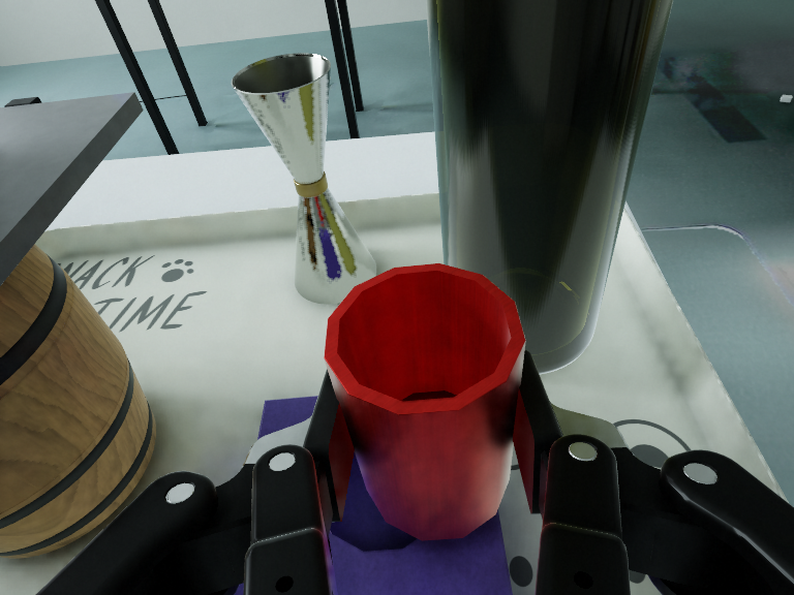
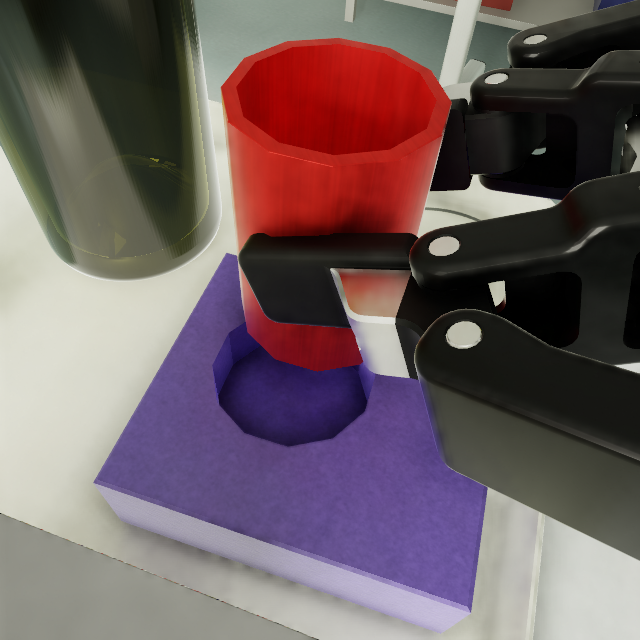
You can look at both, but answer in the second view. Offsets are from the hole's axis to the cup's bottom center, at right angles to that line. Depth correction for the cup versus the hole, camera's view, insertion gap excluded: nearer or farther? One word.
nearer
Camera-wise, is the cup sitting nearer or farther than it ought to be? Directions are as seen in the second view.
farther
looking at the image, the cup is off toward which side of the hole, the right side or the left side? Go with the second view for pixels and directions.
the right side
